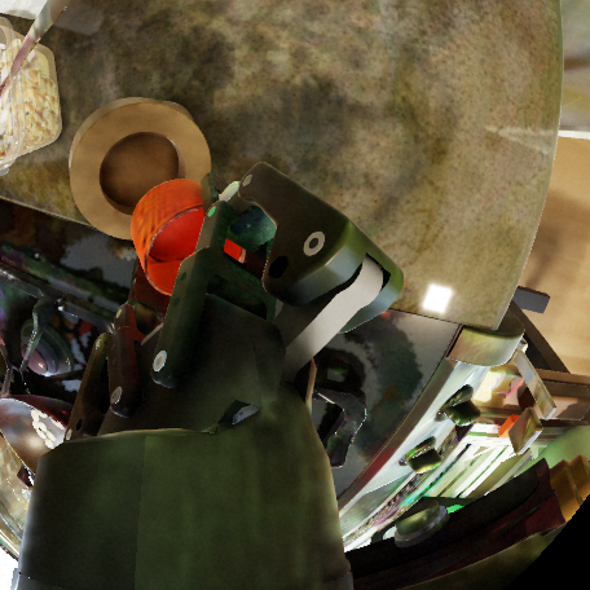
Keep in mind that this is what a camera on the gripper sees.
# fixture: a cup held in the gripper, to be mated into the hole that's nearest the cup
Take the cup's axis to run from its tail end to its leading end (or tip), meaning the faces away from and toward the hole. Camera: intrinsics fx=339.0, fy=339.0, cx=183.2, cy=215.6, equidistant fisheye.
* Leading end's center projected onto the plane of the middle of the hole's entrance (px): [162, 202]
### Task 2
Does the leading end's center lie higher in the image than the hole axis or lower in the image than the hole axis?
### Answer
Lower
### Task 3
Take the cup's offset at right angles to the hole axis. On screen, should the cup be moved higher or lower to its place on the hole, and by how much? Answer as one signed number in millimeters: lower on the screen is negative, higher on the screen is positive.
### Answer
+18.8 mm
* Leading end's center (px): [174, 219]
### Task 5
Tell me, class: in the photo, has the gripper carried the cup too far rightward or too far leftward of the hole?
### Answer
It has carried it too far rightward.
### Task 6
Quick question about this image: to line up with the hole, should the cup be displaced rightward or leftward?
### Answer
It should be displaced leftward.
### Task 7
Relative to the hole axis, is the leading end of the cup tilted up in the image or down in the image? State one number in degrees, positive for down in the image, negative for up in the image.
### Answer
-4
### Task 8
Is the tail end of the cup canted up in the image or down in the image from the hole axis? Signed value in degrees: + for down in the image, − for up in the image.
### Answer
+4
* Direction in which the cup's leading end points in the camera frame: [-0.36, -0.48, 0.80]
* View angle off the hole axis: 23 degrees
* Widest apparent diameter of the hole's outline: 89 px
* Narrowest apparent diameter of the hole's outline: 82 px
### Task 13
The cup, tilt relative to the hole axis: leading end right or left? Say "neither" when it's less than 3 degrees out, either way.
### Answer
neither
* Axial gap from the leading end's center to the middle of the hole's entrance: 24.6 mm
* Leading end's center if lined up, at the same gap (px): [154, 190]
